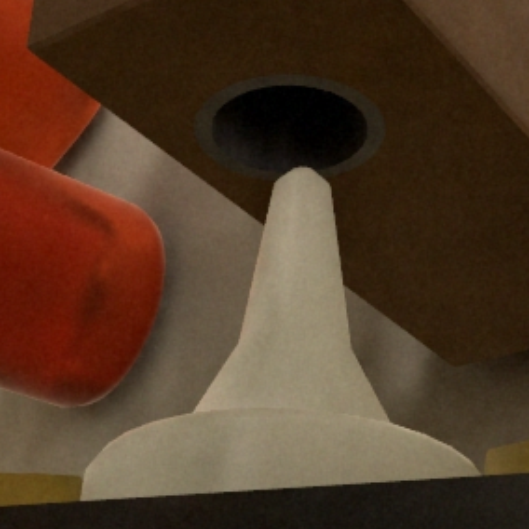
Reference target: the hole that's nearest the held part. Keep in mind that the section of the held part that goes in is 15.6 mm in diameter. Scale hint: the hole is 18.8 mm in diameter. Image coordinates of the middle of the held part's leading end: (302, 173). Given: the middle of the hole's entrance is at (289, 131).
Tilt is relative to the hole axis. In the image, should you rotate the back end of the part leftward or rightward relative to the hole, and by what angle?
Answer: Rightward, 2°
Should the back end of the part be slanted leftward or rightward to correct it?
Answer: It should be slanted rightward.
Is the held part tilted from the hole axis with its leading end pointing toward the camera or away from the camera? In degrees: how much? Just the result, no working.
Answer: away, 1°
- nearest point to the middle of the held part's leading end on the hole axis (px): (288, 189)
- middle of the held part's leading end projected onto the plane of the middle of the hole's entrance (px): (303, 114)
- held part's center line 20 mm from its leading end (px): (296, 331)
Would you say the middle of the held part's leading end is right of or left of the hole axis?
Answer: right
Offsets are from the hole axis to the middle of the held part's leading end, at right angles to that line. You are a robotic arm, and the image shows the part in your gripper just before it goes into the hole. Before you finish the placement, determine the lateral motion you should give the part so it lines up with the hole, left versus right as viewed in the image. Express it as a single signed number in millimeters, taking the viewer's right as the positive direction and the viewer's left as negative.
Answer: -2 mm
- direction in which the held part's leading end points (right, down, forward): [0.05, -0.83, 0.55]
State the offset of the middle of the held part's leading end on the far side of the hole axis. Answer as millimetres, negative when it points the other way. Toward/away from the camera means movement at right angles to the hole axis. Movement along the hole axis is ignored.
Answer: -4
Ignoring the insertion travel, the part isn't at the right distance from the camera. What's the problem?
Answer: It's too close to the camera.
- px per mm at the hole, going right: 8.3
